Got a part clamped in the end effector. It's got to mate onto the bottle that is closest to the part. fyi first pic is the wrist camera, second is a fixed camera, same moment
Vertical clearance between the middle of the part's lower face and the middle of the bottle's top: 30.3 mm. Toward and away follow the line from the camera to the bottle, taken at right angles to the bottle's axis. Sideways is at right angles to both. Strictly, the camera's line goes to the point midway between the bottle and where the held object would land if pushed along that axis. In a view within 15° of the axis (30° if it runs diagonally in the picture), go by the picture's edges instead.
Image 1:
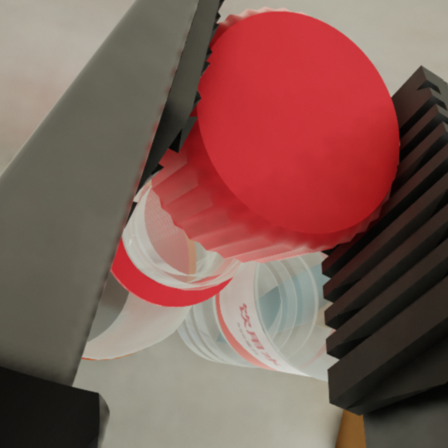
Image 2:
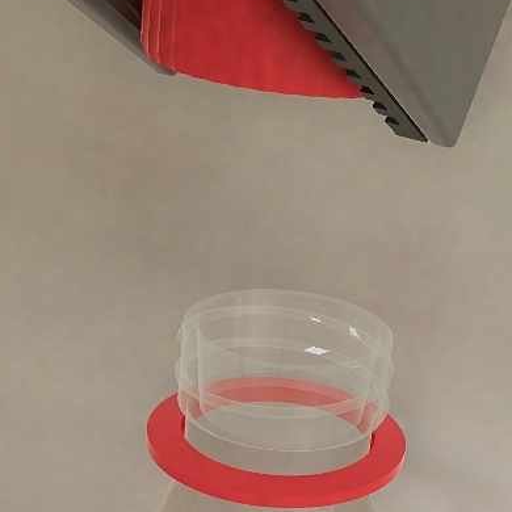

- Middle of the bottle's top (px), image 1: [202, 216]
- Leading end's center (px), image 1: [246, 154]
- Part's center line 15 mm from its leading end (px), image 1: [300, 120]
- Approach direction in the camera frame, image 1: [-0.43, 0.26, 0.87]
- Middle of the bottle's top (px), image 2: [290, 327]
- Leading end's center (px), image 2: [277, 68]
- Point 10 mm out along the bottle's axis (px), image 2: [298, 249]
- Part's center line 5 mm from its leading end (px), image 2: [281, 24]
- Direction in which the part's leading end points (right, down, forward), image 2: [-0.16, 0.93, 0.34]
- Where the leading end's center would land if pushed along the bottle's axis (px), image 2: [254, 310]
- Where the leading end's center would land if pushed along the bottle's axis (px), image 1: [176, 195]
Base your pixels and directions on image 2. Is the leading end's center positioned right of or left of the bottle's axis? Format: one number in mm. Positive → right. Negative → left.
-4.5
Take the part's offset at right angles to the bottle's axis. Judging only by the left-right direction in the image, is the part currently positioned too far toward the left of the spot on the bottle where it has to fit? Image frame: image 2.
Yes
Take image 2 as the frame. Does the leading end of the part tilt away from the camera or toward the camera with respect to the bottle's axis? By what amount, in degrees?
Toward, 1°
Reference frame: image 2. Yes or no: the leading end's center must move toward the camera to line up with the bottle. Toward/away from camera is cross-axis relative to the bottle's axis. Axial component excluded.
Yes
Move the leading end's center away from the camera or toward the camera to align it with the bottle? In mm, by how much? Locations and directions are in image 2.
Toward, 4.3 mm
